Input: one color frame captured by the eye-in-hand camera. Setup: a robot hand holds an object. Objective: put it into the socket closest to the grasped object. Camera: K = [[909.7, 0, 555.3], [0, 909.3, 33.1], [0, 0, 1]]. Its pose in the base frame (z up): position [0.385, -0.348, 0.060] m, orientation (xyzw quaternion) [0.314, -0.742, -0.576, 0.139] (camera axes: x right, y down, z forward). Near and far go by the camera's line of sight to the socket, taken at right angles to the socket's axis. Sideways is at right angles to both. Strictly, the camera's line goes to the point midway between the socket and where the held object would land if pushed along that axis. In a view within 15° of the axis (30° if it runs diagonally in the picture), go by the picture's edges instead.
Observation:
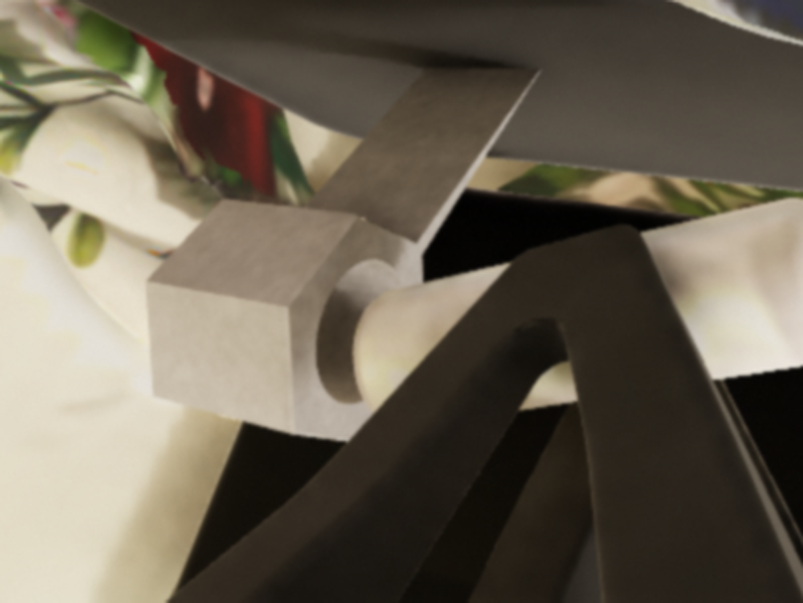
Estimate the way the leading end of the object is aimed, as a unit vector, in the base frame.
[0.35, 0.89, 0.30]

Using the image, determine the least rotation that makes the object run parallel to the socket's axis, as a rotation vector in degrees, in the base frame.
[-16, 7, -2]

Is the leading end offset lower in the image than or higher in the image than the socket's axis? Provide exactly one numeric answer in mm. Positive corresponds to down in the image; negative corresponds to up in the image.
3.1

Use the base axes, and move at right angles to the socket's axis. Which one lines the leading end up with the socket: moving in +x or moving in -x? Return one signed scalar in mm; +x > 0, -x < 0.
-4.2

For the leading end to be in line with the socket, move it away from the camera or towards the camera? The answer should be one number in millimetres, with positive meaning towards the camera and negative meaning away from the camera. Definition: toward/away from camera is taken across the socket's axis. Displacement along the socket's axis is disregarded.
-4.4

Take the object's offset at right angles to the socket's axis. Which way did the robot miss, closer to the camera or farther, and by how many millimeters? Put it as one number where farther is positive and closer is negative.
-4.4 mm

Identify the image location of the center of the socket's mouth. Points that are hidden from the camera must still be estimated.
(364, 330)

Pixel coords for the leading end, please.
(383, 360)

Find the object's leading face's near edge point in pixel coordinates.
(344, 354)

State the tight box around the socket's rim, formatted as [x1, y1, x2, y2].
[315, 259, 406, 404]

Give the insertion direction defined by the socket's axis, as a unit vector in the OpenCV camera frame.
[-0.88, 0.00, 0.47]

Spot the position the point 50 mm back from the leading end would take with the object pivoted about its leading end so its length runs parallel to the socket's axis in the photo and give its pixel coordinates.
(781, 443)

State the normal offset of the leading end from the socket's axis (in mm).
5.4 mm
